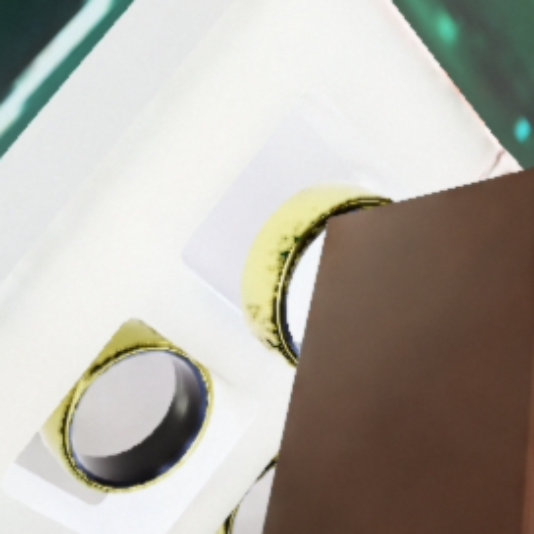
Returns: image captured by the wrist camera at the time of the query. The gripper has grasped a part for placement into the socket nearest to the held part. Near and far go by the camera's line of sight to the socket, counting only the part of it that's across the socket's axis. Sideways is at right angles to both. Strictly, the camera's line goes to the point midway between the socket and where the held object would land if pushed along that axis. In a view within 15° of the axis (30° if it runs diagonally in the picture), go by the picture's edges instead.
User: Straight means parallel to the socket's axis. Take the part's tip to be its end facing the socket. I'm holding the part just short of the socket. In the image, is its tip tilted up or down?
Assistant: Down
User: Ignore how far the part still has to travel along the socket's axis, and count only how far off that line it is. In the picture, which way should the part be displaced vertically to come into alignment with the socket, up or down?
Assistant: Up
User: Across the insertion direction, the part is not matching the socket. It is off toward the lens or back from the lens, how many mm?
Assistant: Toward the lens, 2.6 mm.
